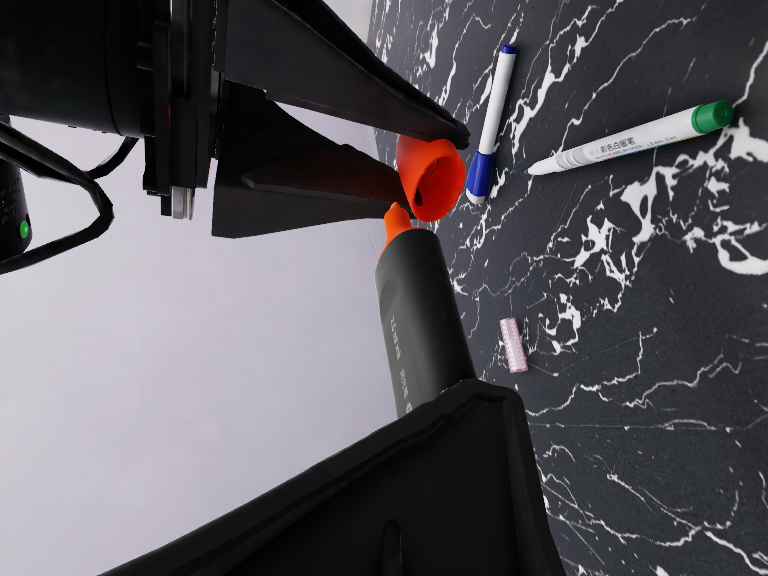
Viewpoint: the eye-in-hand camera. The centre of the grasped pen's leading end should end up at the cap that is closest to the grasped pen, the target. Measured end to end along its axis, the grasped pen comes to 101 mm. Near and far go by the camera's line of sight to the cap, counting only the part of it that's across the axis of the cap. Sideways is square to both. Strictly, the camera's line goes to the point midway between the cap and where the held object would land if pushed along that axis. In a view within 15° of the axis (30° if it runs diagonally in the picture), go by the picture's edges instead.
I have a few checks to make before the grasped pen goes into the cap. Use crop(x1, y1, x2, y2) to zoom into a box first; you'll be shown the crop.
crop(280, 30, 520, 270)
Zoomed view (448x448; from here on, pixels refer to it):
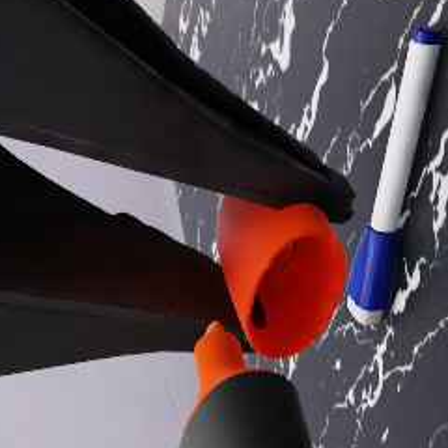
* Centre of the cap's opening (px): (295,298)
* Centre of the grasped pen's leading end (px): (212,325)
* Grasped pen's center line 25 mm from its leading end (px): (233,427)
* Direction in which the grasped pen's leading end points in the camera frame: [-0.12, -0.75, 0.65]
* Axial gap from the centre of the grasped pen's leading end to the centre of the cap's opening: 2.9 mm
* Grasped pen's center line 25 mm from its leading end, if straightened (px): (244,417)
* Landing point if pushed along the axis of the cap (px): (208,316)

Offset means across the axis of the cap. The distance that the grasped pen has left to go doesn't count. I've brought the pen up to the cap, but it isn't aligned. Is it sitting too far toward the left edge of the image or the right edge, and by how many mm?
The left edge, 15.2 mm

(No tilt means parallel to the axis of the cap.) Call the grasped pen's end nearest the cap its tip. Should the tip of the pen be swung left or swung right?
It should be swung left.

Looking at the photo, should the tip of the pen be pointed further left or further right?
It should be pointed further left.

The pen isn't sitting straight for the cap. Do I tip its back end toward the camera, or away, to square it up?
Toward

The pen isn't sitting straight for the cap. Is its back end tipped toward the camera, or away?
Away
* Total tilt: 6°
